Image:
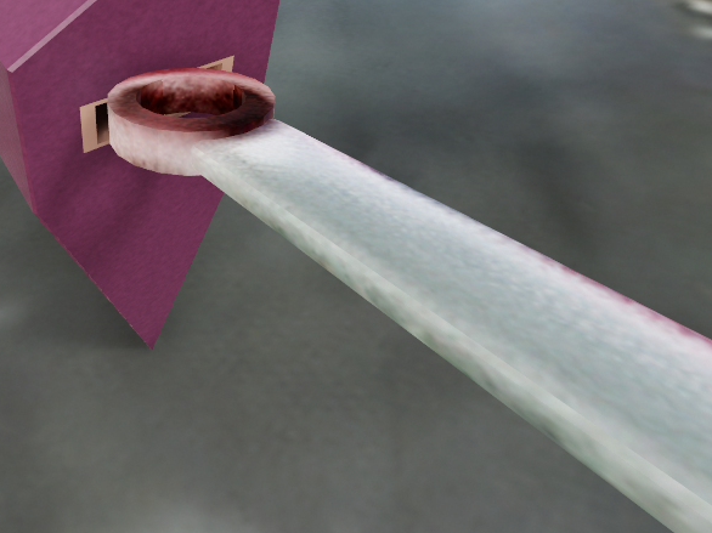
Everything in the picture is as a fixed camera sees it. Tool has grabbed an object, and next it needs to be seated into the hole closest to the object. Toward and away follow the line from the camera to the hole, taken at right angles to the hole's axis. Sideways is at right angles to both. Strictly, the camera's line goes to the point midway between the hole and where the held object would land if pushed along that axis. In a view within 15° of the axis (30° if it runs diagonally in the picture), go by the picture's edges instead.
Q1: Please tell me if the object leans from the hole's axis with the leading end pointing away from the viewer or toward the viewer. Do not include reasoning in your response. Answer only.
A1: away
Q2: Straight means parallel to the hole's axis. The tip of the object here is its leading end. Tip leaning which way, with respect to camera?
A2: Away from the camera.
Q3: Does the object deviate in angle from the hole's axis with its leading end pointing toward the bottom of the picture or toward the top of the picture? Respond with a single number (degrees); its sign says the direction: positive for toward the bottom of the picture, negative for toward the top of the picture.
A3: 7
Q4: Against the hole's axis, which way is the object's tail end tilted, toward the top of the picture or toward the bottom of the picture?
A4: up
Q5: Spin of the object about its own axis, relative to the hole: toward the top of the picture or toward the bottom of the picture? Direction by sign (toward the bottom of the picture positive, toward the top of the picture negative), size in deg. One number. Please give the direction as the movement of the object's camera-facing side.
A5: -5
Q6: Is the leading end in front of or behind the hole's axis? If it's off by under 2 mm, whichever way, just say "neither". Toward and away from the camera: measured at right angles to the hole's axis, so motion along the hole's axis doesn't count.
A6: in front
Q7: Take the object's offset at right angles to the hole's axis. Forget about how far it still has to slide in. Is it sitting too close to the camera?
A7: Yes
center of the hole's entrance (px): (162, 102)
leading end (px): (149, 89)
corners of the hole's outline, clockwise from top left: (95, 106), (222, 62), (218, 98), (97, 144)
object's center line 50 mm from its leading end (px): (446, 270)
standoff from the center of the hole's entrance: 2 mm
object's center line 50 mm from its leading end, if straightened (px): (419, 345)
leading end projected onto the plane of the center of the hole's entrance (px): (144, 84)
